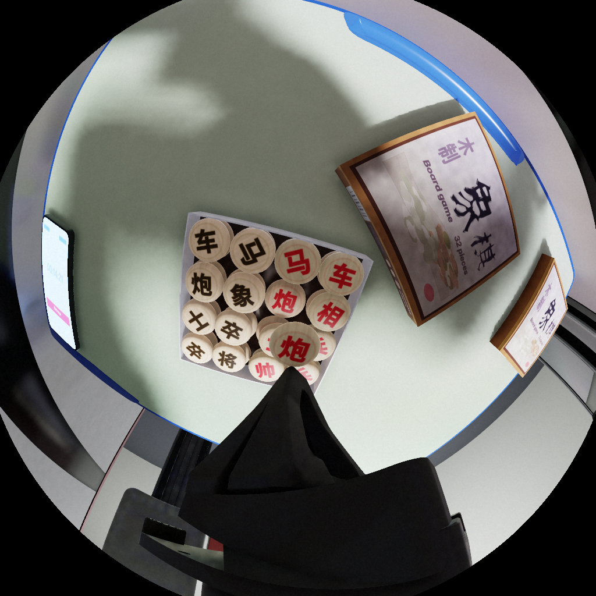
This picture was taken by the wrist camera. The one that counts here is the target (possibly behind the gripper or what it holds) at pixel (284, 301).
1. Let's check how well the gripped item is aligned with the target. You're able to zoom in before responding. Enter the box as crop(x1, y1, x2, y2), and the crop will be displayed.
crop(240, 240, 360, 360)
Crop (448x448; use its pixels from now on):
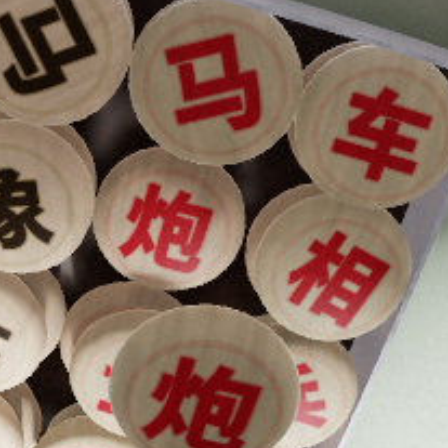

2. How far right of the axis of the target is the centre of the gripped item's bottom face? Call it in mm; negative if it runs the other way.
8.5

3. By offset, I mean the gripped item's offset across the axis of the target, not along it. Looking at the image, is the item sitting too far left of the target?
No

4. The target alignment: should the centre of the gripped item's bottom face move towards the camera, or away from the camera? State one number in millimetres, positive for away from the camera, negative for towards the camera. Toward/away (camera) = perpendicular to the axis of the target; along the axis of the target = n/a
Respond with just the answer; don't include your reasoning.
-8.9

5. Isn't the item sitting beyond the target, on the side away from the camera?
Yes

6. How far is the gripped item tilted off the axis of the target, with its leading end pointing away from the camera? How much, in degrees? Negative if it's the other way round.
0
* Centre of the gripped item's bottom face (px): [205, 375]
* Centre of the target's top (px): [167, 229]
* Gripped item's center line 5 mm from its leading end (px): [203, 395]
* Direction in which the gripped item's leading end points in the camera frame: [0.02, -0.39, 0.92]
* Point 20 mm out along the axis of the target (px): [157, 284]
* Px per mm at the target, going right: 5.8
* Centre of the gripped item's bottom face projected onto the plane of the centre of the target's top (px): [210, 280]
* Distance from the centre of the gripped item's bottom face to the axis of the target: 12.3 mm
